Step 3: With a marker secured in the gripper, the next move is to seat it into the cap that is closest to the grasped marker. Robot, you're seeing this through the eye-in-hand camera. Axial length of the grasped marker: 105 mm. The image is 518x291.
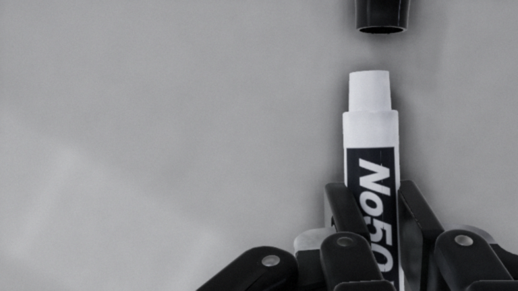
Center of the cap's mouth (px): [381, 30]
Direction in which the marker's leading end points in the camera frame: [-0.03, -1.00, -0.02]
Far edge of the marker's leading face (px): [369, 74]
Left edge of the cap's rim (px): [359, 30]

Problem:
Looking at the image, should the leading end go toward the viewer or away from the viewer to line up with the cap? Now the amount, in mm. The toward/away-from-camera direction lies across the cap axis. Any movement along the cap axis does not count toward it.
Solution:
0 mm

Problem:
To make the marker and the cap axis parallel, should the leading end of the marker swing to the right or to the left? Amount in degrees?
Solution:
Right, 4.0°

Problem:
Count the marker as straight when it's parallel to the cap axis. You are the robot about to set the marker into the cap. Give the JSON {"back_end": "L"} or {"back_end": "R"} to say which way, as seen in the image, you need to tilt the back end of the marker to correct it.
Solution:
{"back_end": "L"}
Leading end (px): [368, 72]

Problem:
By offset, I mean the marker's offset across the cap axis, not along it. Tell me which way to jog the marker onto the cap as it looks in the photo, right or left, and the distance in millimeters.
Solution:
Right, 3 millimeters

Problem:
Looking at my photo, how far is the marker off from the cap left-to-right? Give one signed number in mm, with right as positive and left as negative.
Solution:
-3 mm
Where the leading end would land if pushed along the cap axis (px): [370, 30]
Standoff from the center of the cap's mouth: 13 mm
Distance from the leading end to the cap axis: 3 mm
